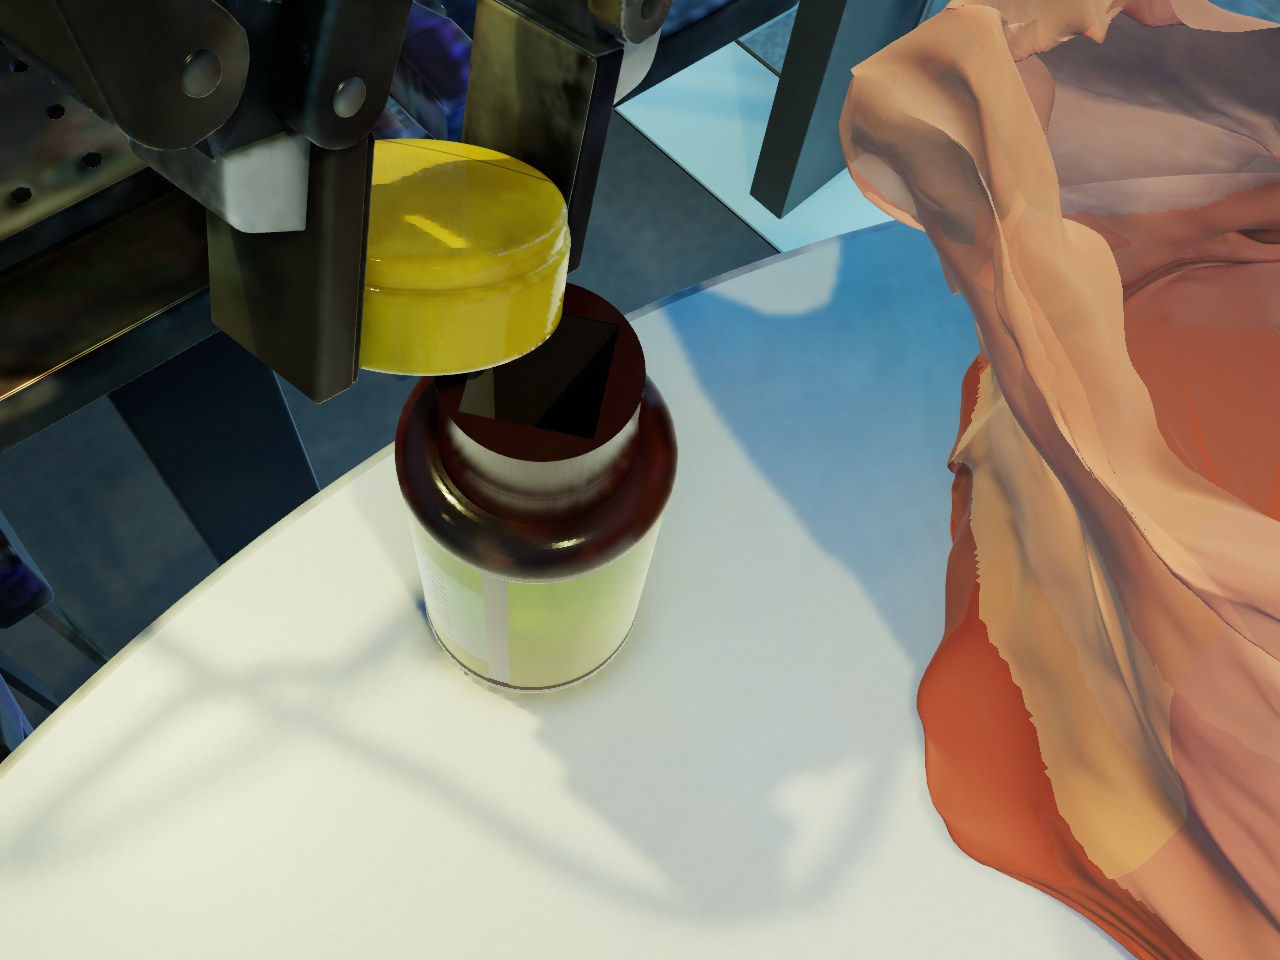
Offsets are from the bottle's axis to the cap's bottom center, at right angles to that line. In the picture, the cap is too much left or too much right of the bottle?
Too much left
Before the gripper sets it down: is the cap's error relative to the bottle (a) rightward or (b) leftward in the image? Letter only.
b
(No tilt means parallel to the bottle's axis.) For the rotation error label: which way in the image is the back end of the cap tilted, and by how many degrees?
Right, 4°
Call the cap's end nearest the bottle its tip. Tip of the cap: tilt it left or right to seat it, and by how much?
Right by 4°
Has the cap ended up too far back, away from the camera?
Yes
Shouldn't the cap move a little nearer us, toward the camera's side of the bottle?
Yes
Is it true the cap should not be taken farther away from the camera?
Yes
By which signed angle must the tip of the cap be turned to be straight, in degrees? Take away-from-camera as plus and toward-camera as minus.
+27°
